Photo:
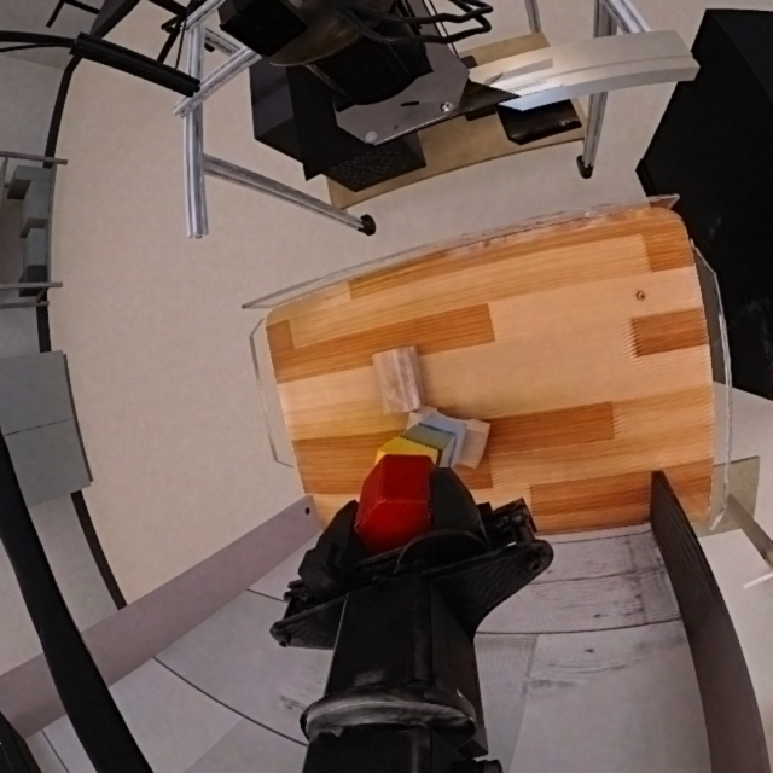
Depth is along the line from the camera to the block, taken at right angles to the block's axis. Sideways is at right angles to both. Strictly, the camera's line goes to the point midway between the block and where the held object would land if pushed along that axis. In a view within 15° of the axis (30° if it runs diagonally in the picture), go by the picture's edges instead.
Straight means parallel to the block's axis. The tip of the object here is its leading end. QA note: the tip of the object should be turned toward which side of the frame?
Right

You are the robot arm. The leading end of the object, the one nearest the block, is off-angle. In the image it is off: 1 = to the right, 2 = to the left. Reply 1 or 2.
2

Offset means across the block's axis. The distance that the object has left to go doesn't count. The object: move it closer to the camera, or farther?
Farther

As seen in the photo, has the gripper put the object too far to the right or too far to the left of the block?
It has put it too far to the right.

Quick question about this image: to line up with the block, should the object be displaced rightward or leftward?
It should be displaced leftward.
